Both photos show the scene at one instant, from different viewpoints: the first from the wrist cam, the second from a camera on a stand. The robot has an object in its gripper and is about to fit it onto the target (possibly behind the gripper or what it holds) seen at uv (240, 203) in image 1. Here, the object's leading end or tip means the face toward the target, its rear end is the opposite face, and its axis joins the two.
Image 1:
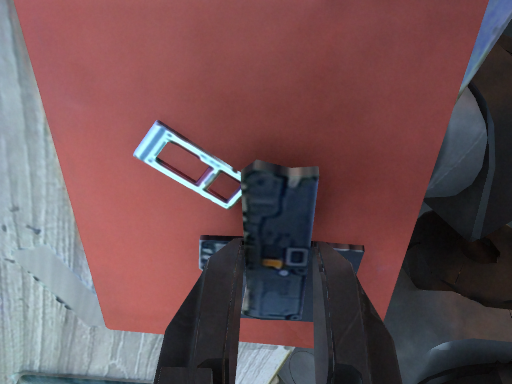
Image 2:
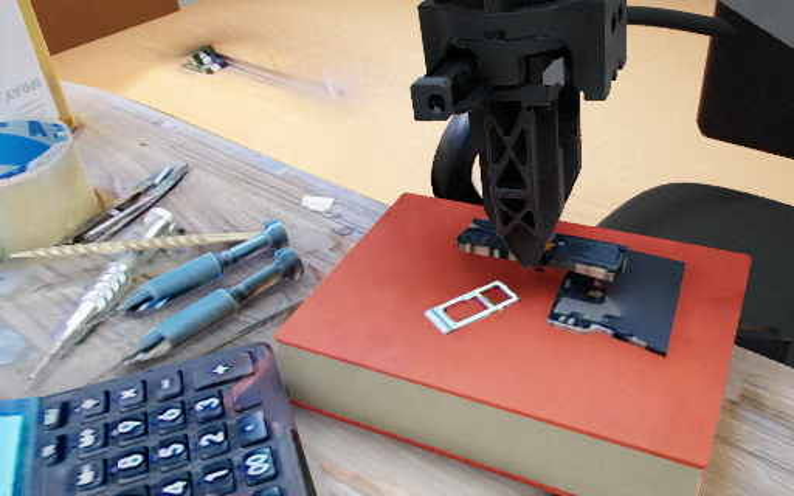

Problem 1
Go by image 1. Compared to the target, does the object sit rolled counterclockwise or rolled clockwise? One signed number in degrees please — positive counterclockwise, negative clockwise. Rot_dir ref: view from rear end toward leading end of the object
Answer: 1
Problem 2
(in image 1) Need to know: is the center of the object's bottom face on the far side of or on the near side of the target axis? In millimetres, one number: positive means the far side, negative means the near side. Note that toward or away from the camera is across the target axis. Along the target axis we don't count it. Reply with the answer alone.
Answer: 3.9
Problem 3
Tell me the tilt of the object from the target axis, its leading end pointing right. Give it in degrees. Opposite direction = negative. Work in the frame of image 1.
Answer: -1
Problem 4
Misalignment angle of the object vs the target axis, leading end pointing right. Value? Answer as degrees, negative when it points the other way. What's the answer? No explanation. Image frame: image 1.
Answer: -1
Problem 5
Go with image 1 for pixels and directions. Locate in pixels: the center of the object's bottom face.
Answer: (275, 247)
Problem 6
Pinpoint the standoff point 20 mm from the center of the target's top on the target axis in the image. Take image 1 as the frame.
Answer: (233, 248)
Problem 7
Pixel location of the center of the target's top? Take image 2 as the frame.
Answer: (518, 294)
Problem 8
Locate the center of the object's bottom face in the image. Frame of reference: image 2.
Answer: (539, 251)
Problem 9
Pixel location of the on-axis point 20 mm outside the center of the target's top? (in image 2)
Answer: (519, 254)
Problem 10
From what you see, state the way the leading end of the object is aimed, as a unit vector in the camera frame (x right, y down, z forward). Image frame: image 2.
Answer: [0.07, 0.82, 0.56]
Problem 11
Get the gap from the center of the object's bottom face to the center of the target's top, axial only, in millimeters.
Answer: 14.1 mm
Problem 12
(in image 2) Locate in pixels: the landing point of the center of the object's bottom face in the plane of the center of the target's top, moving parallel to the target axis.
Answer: (538, 279)
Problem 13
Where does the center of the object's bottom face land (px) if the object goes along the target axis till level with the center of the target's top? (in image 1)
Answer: (277, 216)
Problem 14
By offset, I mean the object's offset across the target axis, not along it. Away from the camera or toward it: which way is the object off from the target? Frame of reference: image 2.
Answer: away
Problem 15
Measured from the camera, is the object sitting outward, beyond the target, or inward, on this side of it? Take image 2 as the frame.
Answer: Outward
